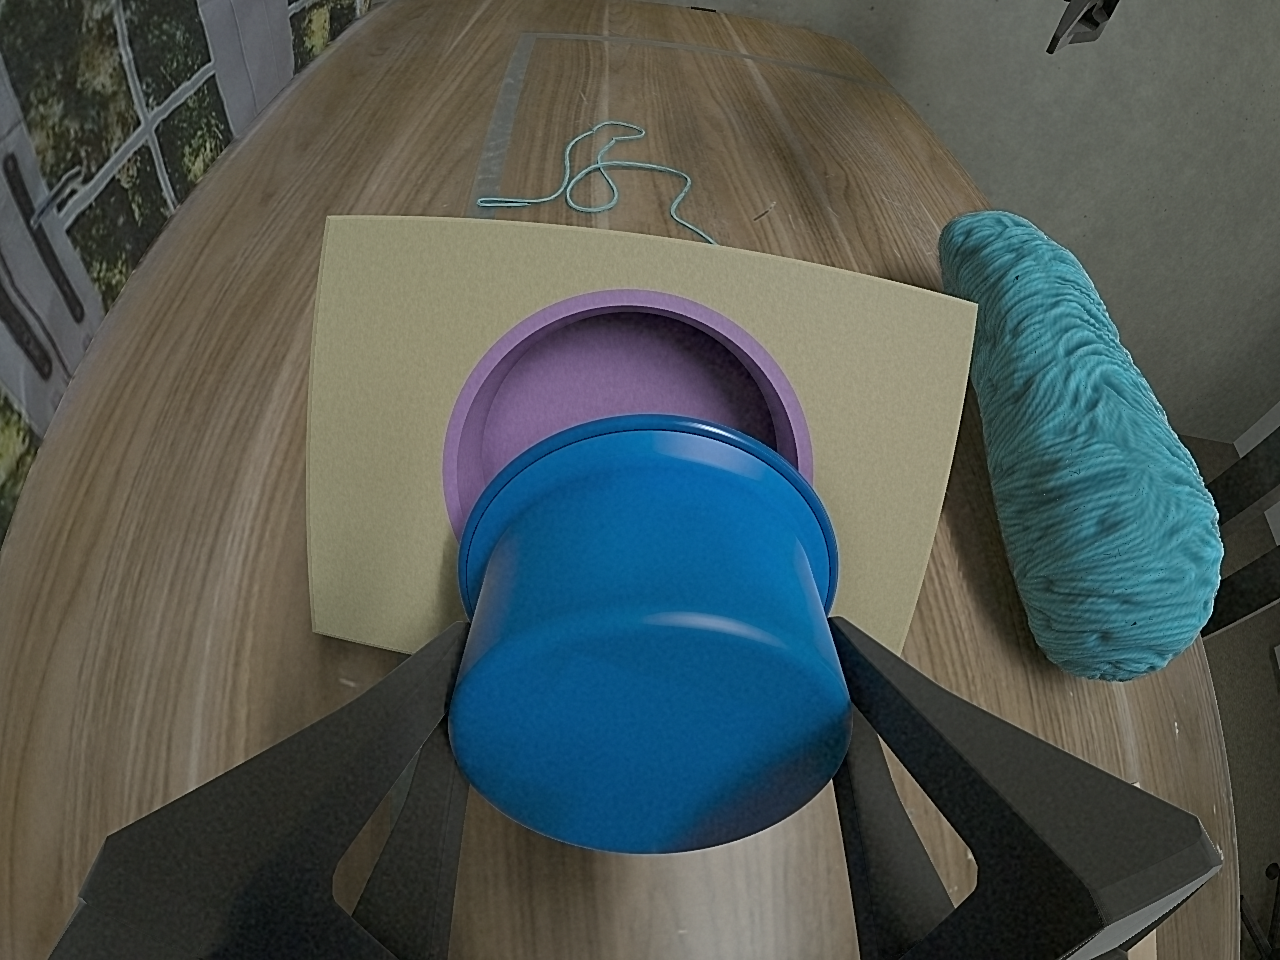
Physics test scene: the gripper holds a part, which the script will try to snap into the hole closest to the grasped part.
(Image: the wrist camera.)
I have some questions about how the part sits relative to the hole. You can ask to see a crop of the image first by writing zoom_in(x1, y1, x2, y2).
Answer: zoom_in(300, 70, 1030, 800)
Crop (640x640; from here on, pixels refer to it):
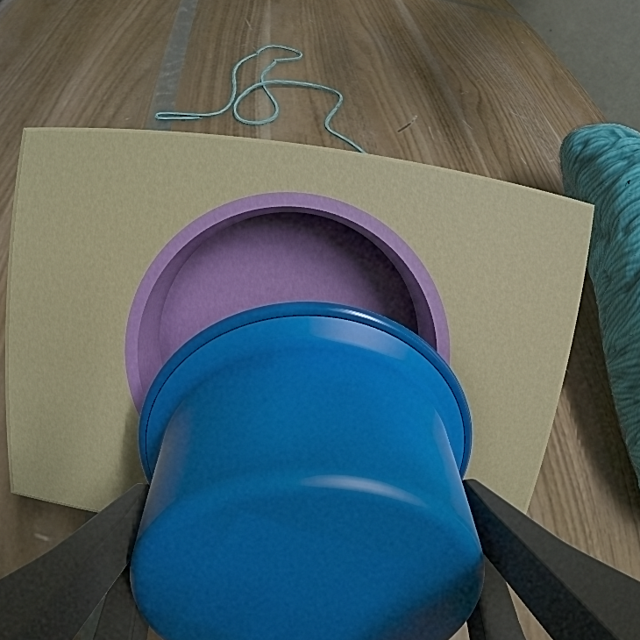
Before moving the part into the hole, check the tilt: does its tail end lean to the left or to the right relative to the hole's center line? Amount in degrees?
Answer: Right, 1°
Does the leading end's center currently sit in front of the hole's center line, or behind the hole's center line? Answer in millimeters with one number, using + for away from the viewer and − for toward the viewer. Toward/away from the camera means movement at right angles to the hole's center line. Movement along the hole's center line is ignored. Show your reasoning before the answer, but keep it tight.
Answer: Leading end at (305, 457), hole at (286, 361)
Gap along the axis ≈ 19.9 mm
Pushed straight in, it lands at (305, 429)
Its miss has a component of 67.0 px away from the viewer
Scale that way ≈ 3.48 px/mm
Offset = 67.0 / 3.48 = 19.3 mm
Final answer: 19.3
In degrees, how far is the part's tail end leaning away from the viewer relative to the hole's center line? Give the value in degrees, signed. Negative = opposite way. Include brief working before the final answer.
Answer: If it were straight, the part would be seen about 23° from end-on
It's seen about 38° from end-on
Its tail end leans 38 - 23 = 15° away from the viewer, so its leading end points toward the viewer
Final answer: 15
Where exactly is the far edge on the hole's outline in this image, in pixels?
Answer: (281, 499)
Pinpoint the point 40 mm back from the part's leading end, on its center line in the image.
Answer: (307, 587)
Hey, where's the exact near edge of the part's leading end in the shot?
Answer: (314, 299)
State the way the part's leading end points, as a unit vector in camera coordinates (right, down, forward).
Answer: [0.00, -0.46, 0.89]
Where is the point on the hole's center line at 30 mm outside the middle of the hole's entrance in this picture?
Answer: (282, 392)
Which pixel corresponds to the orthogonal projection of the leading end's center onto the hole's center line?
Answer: (283, 380)
